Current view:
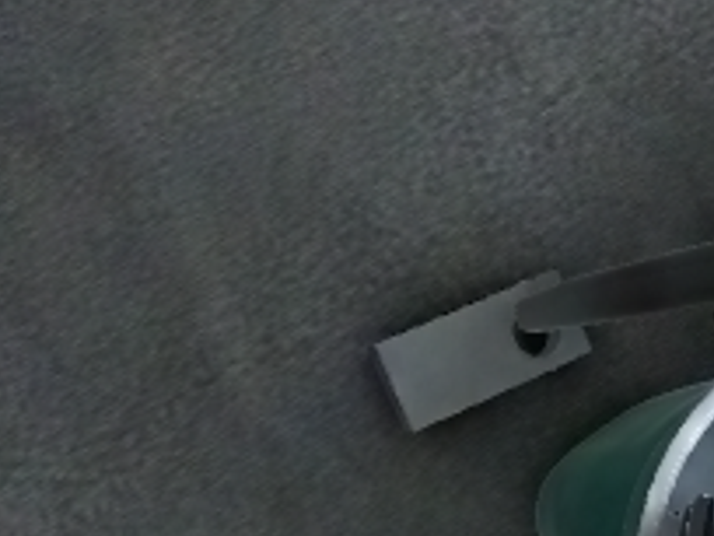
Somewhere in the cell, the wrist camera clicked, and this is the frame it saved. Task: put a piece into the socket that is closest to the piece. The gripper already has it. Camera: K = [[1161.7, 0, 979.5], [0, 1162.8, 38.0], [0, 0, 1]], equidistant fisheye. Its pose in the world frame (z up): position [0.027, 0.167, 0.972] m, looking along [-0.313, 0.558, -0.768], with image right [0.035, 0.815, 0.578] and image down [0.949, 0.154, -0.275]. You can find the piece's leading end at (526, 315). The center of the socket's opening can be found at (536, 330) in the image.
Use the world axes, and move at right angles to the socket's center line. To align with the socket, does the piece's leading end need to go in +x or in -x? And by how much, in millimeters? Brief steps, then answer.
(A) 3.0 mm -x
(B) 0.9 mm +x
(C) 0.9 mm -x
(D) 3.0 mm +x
Move right ≈ 5.5 mm, along [0.04, 1.00, 0.00]
Move down in the image ≈ 2.8 mm, along [1.00, -0.04, 0.00]
x: 5.5 × 0.04 + 2.8 × 1.0 = 3.0 mm
Answer: D
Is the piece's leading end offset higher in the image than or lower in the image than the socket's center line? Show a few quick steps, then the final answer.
Leading end at (526, 315), socket at (536, 330)
Gap along the axis ≈ 10.3 mm
Pushed straight in, it lands at (517, 318)
Its miss has a component of 10.5 px up in the image
Scale that way ≈ 3.8 px/mm
Offset = 10.5 / 3.8 = 2.8 mm
Answer: Higher
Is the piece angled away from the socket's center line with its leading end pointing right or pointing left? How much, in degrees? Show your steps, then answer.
Leading end at (526, 315)
50 mm back along its center line: (649, 282)
If it were straight, that would be at (580, 301)
The difference has a component of 72.2 px right
At about 4.36 px/mm, that's 72.2 / 4.36 = 16.6 mm
Its back end leans asin(16.6 / 50) = 19° that way, so its leading end points left
Answer: Left, 19°
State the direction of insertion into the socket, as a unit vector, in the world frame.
[0.00, 0.00, -1.00]
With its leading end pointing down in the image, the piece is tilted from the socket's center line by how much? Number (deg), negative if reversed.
7
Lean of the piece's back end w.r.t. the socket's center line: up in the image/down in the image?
Up
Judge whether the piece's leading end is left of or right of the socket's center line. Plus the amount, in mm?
Left, 5.5 mm
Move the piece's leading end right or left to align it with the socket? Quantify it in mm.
Right, 5.5 mm
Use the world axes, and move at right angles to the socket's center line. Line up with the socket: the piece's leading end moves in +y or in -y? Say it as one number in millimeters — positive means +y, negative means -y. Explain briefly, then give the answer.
Move right ≈ 5.5 mm, along [0.04, 1.00, 0.00]
Move down in the image ≈ 2.8 mm, along [1.00, -0.04, 0.00]
y: 5.5 × 1.0 + 2.8 × -0.04 = 5.4 mm
Answer: 5.4
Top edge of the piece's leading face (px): (526, 297)
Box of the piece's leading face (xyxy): [511, 297, 541, 333]
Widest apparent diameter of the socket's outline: 52 px
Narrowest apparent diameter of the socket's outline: 47 px
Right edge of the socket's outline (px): (561, 333)
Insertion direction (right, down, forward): [-0.58, 0.27, 0.77]
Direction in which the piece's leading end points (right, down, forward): [-0.81, 0.31, 0.50]
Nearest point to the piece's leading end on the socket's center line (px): (546, 328)
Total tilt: 21°
